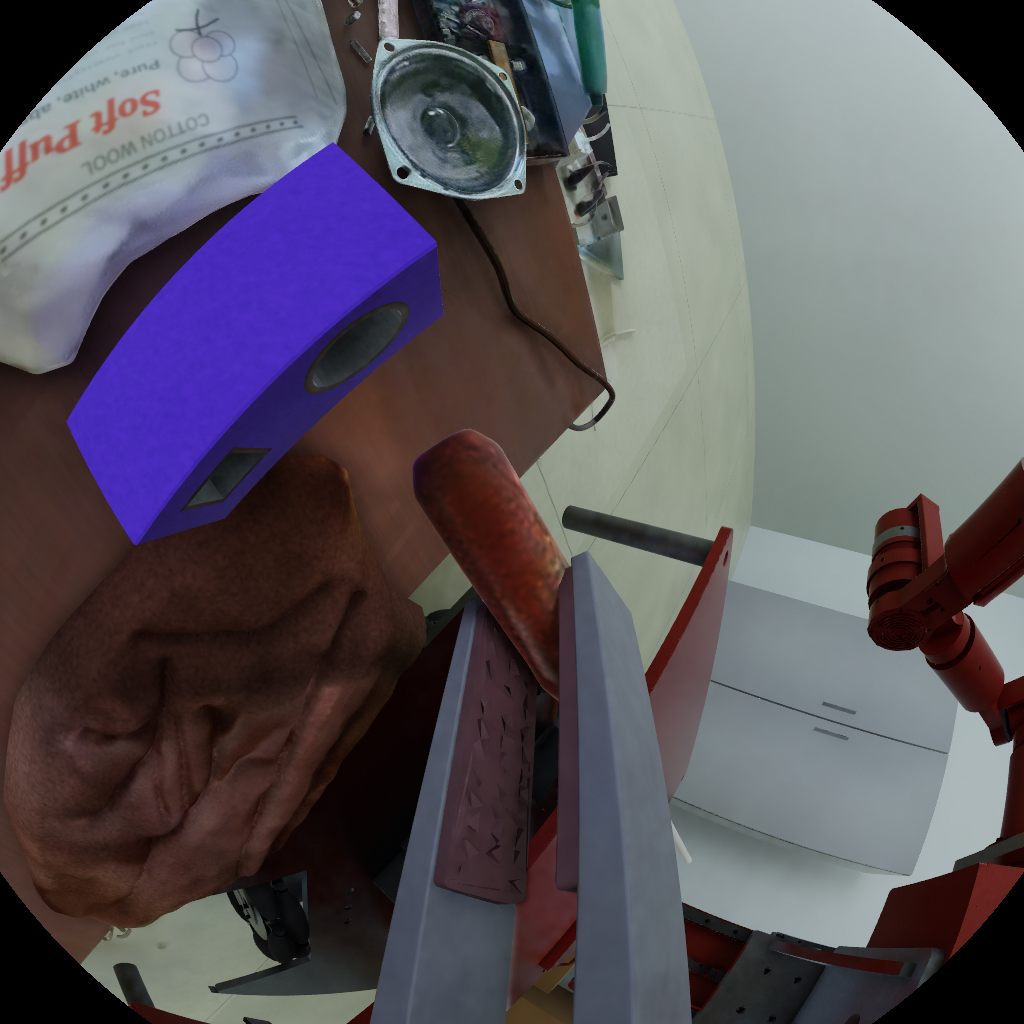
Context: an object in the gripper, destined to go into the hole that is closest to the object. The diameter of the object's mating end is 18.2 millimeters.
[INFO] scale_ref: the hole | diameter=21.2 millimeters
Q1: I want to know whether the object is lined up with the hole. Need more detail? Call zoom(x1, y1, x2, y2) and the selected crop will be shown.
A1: zoom(200, 190, 650, 640)
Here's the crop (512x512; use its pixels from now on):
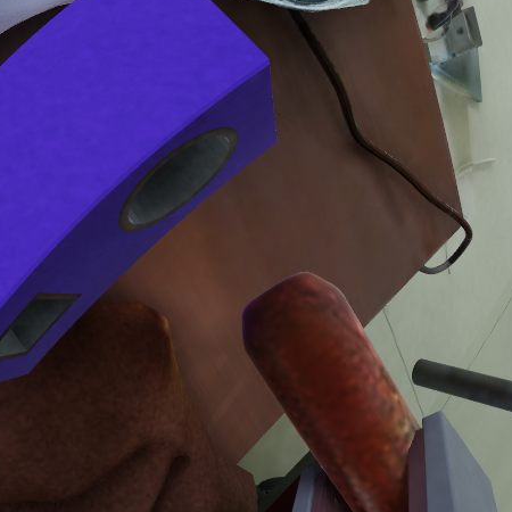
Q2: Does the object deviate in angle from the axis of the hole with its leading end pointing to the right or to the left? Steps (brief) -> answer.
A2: Leading end at (273, 288)
30 mm back along its center line: (366, 443)
If it were straight, that would be at (390, 425)
The difference has a component of 29.3 px to the left
At about 5.94 px/mm, that's 29.3 / 5.94 = 4.9 mm
Its tail end leans asin(4.9 / 30) = 9° that way, so its leading end points to the right
Answer: right
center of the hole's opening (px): (179, 181)
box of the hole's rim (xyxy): [127, 135, 229, 224]
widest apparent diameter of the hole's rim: 129 px
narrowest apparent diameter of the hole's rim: 42 px
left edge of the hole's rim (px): (131, 223)
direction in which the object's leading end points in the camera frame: [-0.50, -0.85, -0.16]
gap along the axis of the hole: 24.5 mm
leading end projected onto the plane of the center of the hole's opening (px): (179, 177)
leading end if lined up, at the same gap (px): (271, 290)
